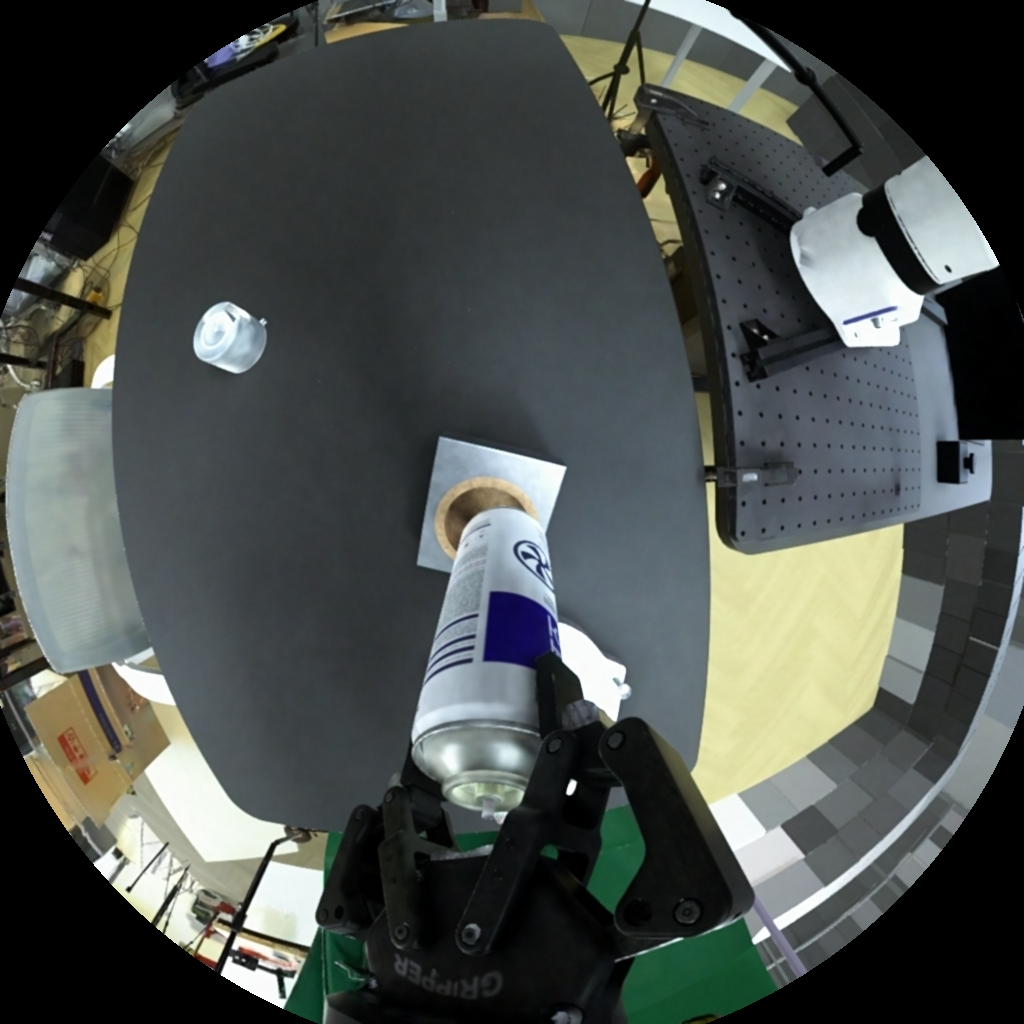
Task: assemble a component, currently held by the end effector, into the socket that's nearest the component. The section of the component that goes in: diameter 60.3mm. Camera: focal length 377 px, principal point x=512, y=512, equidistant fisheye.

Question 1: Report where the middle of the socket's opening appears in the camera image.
x=486, y=527

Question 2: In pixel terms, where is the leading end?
x=503, y=543

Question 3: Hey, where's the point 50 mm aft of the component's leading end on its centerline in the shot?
x=501, y=584

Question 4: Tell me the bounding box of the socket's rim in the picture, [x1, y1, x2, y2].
[444, 486, 529, 564]

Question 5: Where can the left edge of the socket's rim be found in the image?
x=444, y=522

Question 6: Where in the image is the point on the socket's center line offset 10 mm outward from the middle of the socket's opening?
x=485, y=533

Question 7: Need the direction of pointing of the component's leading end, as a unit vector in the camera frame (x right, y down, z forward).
[0.01, -0.41, 0.91]

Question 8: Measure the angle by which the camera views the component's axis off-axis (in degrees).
29°

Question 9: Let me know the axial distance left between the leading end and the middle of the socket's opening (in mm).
20 mm

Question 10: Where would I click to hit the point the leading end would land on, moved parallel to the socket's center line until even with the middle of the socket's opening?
x=504, y=531

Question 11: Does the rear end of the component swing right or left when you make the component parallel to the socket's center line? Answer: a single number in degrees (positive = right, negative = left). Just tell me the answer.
0

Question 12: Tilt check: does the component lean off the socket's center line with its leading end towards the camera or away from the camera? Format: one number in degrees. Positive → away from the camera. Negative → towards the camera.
-1
